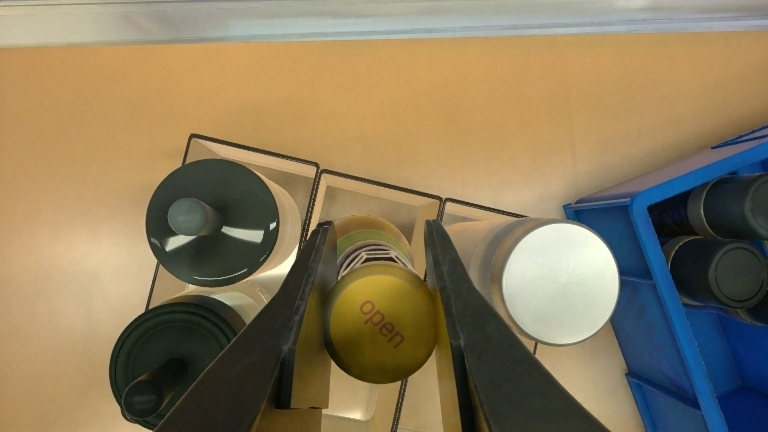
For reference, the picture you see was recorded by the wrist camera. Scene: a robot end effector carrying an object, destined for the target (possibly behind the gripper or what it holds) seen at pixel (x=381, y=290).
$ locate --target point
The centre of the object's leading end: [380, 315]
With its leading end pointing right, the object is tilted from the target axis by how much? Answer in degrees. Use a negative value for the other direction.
7
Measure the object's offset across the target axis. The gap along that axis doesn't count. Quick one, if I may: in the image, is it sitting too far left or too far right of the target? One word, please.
left
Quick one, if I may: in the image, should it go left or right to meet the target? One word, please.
right
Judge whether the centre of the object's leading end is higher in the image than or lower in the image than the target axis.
Lower
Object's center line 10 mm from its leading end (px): [380, 323]
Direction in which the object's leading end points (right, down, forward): [0.02, 0.02, 1.00]
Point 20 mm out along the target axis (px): [388, 299]
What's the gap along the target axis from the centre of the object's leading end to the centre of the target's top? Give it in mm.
Can't tell exactly when looking along the axis: roughly 12 to 28 mm. A side view would help.
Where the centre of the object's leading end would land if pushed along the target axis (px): [376, 307]
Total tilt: 7°
